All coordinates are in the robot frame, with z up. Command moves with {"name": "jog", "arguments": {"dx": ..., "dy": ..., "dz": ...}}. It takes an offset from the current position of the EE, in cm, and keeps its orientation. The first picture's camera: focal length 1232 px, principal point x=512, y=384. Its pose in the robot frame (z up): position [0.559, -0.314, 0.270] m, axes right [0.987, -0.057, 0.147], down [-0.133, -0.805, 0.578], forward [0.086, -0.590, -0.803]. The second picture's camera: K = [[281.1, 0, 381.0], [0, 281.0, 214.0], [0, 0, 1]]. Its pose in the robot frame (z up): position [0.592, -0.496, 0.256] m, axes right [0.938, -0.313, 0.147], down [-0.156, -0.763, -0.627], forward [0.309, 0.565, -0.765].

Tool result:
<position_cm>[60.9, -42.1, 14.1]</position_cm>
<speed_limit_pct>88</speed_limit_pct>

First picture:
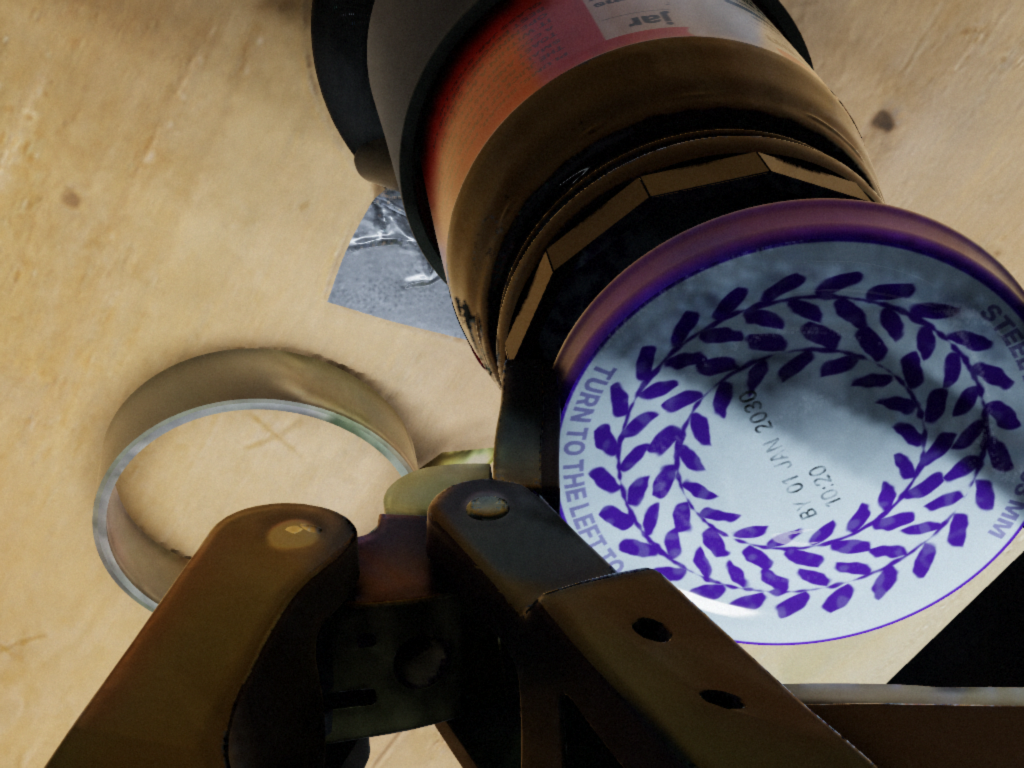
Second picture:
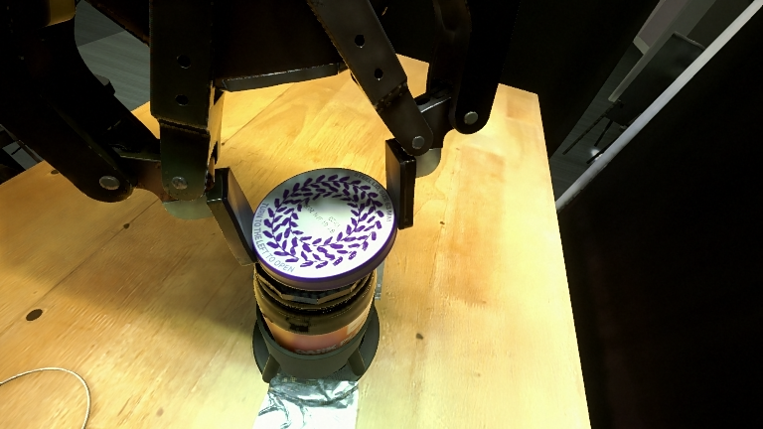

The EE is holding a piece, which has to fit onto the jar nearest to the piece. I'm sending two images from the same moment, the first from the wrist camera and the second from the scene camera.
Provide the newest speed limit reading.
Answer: 88%
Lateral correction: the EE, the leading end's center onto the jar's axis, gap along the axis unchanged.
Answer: {"name": "jog", "arguments": {"dx": -0.5, "dy": 0.1, "dz": 0.0}}
